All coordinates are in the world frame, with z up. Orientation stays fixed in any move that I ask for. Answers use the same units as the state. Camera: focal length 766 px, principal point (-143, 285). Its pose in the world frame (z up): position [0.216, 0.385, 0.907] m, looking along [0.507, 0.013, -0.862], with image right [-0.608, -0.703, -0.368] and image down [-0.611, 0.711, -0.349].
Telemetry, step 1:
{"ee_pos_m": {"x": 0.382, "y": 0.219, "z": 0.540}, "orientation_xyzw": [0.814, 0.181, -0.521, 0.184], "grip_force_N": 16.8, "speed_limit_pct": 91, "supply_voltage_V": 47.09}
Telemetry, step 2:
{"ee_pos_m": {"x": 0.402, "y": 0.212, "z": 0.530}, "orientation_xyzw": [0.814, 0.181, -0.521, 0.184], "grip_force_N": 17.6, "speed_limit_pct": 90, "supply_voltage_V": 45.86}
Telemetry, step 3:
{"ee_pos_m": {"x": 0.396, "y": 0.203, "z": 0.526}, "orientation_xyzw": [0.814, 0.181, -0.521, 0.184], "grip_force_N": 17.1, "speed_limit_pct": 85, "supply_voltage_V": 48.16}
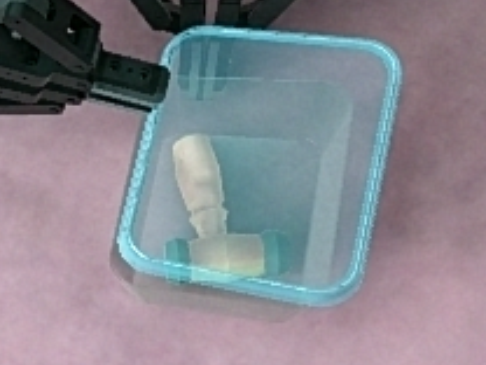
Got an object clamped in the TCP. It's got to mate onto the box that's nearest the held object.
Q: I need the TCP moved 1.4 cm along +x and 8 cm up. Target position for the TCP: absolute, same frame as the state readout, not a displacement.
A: {"x": 0.410, "y": 0.203, "z": 0.606}

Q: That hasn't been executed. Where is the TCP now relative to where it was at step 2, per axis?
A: {"x": -0.006, "y": -0.009, "z": -0.004}
